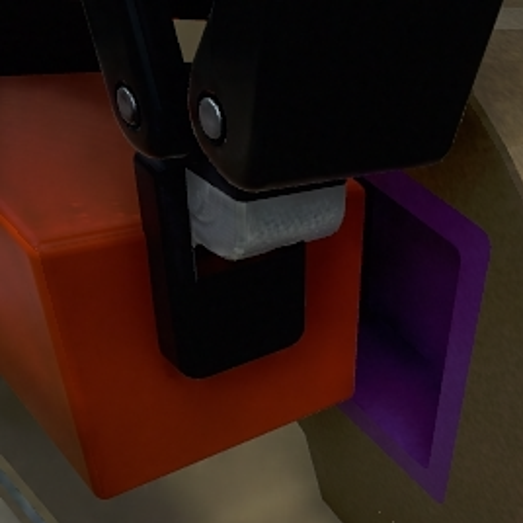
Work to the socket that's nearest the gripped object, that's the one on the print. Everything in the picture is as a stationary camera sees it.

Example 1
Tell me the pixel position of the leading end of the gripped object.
[288, 239]
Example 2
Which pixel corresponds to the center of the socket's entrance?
[355, 301]
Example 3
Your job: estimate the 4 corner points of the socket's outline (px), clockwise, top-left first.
[275, 111], [462, 251], [428, 472], [282, 336]
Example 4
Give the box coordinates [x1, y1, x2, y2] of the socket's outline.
[275, 111, 462, 472]
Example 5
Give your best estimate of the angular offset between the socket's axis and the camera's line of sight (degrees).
61 deg
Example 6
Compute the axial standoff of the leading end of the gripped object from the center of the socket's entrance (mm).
1.3 mm
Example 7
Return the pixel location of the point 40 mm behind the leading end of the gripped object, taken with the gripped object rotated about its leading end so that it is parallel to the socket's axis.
[71, 289]
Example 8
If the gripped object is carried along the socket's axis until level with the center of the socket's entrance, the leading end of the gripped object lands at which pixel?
[293, 238]
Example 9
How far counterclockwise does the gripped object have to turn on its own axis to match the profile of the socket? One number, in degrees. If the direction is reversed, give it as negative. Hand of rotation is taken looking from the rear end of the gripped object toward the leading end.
1
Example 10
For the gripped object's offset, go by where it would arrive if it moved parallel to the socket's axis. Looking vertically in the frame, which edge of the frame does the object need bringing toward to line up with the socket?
The bottom edge
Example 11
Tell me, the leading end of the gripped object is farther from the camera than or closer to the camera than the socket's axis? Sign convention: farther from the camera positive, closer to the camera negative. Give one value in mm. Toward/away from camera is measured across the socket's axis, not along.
15.4
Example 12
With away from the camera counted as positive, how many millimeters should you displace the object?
-15.4 mm
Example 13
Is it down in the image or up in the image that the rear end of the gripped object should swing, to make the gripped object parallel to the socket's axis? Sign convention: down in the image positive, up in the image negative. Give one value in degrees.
0
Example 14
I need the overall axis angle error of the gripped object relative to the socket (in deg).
1 deg
